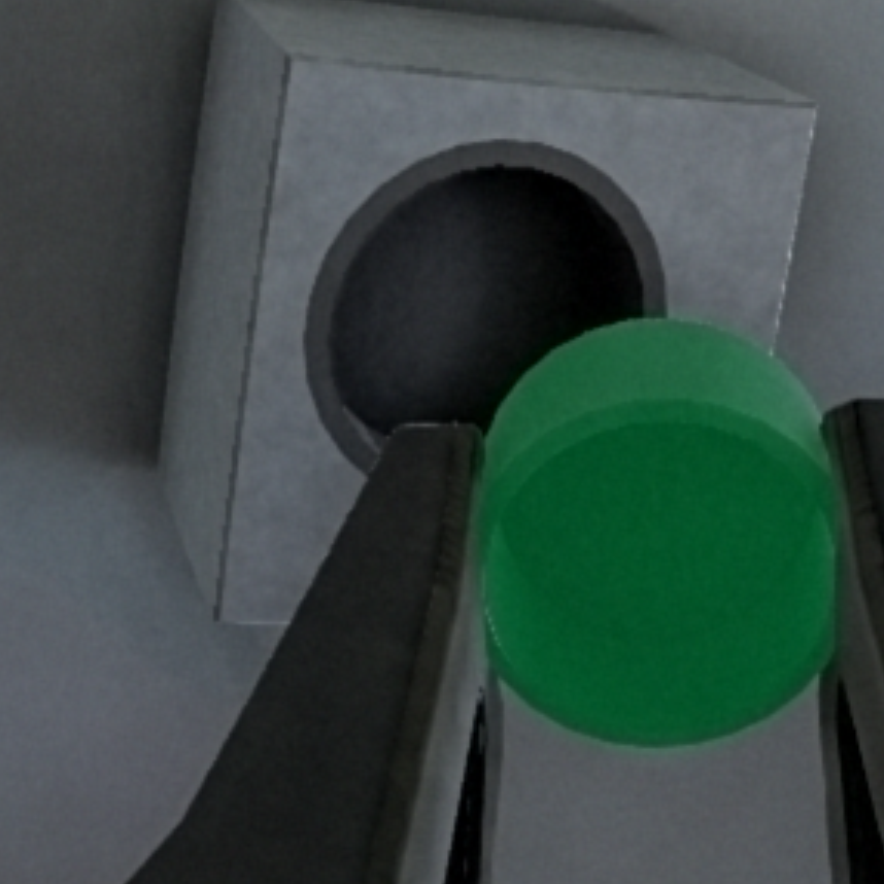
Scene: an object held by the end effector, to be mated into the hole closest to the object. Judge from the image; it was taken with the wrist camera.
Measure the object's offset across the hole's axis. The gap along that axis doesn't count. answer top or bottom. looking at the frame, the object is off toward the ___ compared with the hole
bottom

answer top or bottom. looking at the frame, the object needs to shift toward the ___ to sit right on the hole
top

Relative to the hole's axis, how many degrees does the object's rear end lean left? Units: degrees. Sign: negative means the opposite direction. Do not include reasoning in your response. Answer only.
22

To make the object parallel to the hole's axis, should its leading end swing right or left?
Left

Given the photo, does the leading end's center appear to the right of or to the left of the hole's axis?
Right

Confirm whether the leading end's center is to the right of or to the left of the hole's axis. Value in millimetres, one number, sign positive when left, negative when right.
-2.5

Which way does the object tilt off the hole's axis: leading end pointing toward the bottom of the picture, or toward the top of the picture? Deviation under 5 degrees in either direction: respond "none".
none
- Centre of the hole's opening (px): (490, 331)
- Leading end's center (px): (656, 485)
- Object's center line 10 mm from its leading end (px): (659, 567)
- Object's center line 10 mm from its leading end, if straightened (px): (730, 558)
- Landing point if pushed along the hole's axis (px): (525, 352)
